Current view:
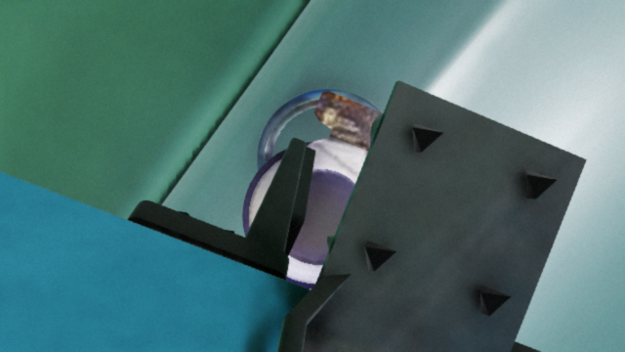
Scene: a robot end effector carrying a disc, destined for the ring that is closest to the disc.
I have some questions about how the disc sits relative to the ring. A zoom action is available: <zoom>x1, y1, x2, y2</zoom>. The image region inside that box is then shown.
<zoom>190, 10, 490, 310</zoom>
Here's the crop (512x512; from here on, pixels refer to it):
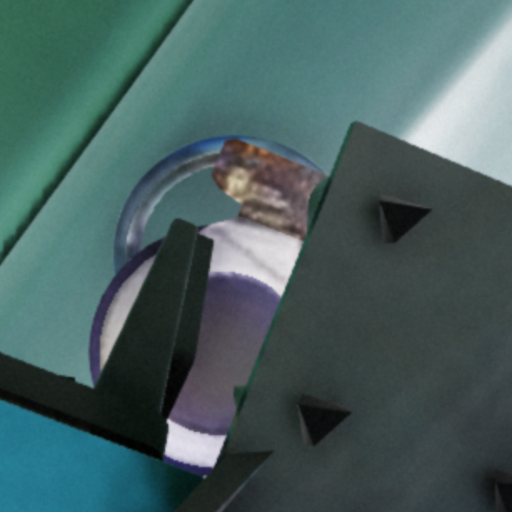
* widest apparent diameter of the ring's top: 242 px
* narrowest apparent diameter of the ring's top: 229 px
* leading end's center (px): [235, 313]
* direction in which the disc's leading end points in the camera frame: [-0.02, -0.22, 0.98]

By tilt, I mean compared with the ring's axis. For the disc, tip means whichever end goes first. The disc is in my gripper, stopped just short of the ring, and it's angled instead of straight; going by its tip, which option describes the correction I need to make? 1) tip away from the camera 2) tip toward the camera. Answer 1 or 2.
2
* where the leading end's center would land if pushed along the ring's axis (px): [229, 240]

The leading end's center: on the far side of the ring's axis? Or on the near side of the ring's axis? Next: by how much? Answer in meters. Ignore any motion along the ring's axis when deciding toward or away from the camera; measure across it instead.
0.004 m to the near side
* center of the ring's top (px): [235, 259]
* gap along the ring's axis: 0.039 m
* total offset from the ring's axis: 0.004 m
